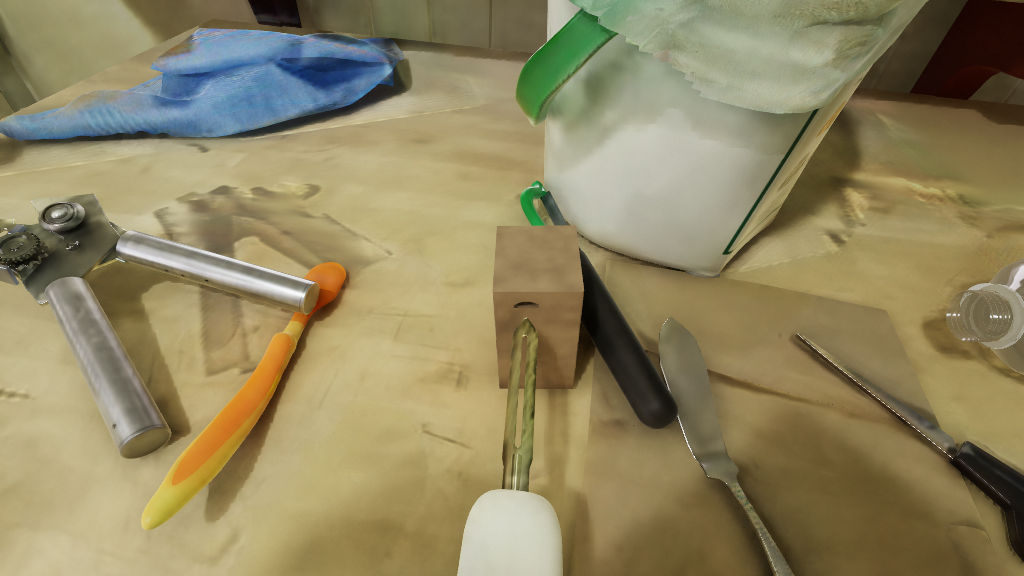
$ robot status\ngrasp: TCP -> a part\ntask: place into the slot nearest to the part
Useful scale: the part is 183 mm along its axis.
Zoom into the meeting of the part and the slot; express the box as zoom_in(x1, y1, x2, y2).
zoom_in(480, 280, 600, 400)
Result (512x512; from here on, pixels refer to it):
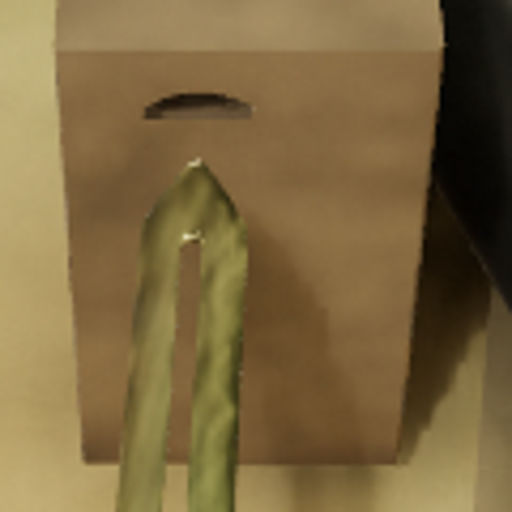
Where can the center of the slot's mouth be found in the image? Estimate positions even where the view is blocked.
(197, 106)
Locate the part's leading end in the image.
(197, 162)
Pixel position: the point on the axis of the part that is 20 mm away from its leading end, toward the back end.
(184, 341)
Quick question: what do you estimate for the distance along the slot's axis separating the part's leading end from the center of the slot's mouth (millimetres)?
9.6
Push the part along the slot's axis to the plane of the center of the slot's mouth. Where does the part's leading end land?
(197, 89)
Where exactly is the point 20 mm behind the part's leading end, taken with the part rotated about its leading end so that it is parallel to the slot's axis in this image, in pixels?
(198, 332)
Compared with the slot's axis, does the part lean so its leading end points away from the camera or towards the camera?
towards
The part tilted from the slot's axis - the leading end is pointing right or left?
right
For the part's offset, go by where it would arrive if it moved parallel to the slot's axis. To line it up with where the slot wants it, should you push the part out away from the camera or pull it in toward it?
Push out
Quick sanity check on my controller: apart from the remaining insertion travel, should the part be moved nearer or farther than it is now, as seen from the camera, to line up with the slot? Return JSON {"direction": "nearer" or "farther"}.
{"direction": "farther"}
